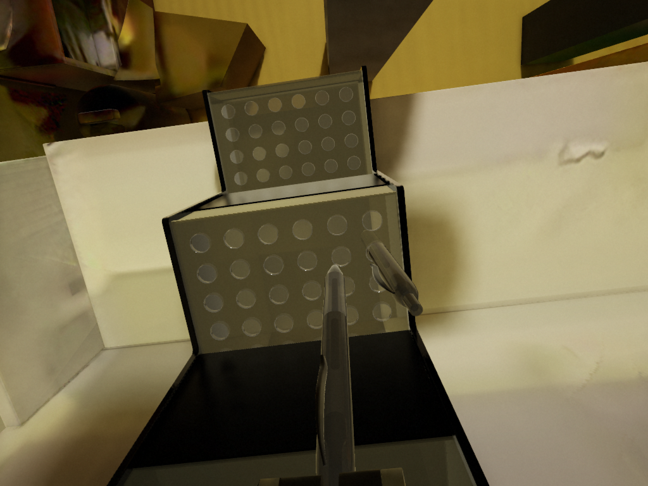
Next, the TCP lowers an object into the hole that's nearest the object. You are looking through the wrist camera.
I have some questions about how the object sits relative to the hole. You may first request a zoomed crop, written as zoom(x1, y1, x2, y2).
zoom(290, 220, 390, 320)
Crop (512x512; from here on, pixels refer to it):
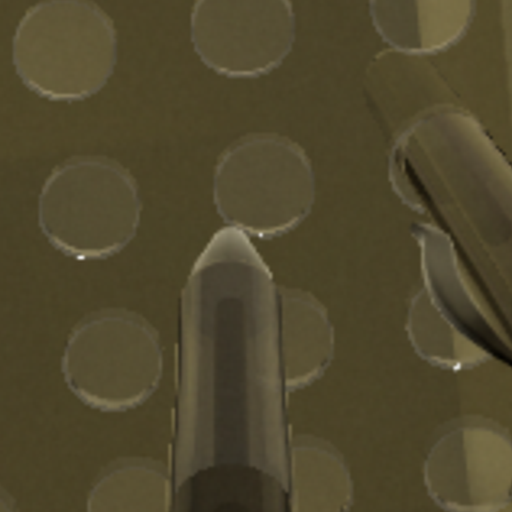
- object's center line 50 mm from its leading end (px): (231, 486)
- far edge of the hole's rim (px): (266, 234)
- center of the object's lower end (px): (230, 239)
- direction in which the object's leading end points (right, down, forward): [0.02, -0.36, 0.93]
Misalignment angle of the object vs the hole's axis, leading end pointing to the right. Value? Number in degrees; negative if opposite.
1
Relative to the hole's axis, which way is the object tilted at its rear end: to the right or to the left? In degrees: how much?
left, 1 deg
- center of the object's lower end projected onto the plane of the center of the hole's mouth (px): (229, 194)
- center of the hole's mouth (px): (263, 189)
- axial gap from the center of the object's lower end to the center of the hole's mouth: 16 mm
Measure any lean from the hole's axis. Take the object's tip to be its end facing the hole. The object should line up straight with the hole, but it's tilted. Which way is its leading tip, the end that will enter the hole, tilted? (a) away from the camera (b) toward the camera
b
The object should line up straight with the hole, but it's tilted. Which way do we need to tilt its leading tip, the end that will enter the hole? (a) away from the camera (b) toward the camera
a
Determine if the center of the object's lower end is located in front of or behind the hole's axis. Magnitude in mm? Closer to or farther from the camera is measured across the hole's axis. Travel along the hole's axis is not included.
0 mm
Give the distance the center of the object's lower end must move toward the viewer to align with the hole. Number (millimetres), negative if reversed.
0
